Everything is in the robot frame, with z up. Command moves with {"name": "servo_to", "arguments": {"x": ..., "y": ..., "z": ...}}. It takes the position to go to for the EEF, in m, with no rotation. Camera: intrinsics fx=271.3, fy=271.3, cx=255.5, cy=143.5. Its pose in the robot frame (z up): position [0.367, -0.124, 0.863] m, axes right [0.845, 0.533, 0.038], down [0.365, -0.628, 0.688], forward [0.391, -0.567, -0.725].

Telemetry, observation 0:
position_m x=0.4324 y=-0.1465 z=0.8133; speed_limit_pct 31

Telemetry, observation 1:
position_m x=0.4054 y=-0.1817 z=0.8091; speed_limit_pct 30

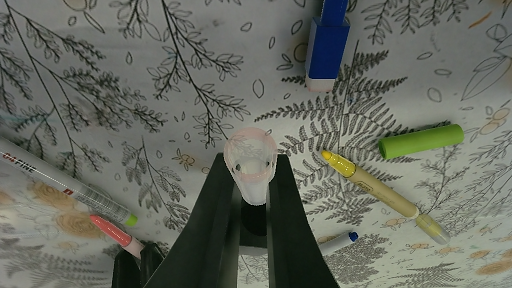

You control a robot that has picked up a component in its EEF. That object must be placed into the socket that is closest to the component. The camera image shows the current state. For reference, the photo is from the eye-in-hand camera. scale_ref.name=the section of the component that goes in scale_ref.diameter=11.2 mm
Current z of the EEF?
0.8091
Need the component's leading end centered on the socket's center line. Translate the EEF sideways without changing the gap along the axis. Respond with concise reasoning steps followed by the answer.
Now at x=0.4054 y=-0.1817 z=0.8091
Move by x=0.0042 y=-0.0008 z=0.0059
x: 0.4054 + 0.0042 = 0.4096
y: -0.1817 - 0.0008 = -0.1825
z: 0.8091 + 0.0059 = 0.8150
Final answer: {"name": "servo_to", "arguments": {"x": 0.4096, "y": -0.1825, "z": 0.8150}}
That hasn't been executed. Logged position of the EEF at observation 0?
x=0.4324 y=-0.1465 z=0.8133
